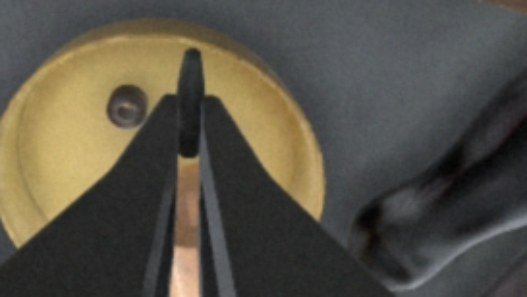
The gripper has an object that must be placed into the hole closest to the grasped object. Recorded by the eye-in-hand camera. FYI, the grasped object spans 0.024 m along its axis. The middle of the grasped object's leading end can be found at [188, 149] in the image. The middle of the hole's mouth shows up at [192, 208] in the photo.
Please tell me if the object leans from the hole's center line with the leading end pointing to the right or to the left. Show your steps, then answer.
Leading end at [188, 149]
20 mm back along its center line: [191, 68]
If it were straight, that would be at [175, 70]
The difference has a component of 16.1 px to the right
At about 5.68 px/mm, that's 16.1 / 5.68 = 2.8 mm
Its rear end leans asin(2.8 / 20) = 8° that way, so its leading end points to the left
Final answer: left
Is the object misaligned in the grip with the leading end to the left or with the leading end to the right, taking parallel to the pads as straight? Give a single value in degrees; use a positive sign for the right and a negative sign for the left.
0
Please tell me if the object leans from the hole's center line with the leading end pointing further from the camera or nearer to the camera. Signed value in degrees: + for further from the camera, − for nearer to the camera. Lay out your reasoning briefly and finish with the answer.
Leading end at [188, 149]
20 mm back along its center line: [191, 68]
If it were straight, that would be at [175, 70]
The difference has a component of 0.2 px further from the camera
At about 3.86 px/mm, that's 0.2 / 3.86 = 0.1 mm
Its rear end leans asin(0.1 / 20) = 0° that way
Final answer: 0
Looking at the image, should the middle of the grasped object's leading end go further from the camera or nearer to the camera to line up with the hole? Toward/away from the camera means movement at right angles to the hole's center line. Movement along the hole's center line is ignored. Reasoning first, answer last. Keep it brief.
Leading end at [188, 149], hole at [192, 208]
Gap along the axis ≈ 21.3 mm
Pushed straight in, it lands at [200, 220]
Its miss has a component of 13.7 px nearer to the camera
Scale that way ≈ 4.22 px/mm
Offset = 13.7 / 4.22 = 3.2 mm
Final answer: further
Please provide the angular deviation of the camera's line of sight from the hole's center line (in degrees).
37
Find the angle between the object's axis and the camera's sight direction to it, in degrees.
42
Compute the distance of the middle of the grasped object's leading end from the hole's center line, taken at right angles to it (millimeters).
3.4
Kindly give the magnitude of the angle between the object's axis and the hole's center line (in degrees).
8
